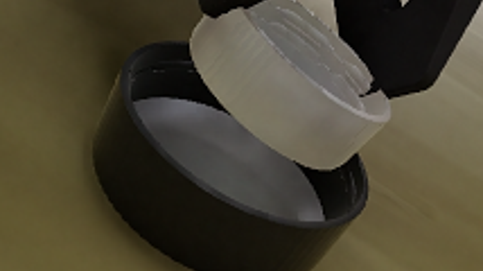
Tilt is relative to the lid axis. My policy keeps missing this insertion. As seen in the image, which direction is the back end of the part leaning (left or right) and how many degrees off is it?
Right, 9 degrees

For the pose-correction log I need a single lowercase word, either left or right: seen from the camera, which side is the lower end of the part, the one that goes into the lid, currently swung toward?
left

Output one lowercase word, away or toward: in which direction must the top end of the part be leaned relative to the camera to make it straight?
toward

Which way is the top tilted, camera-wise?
Away from the camera.
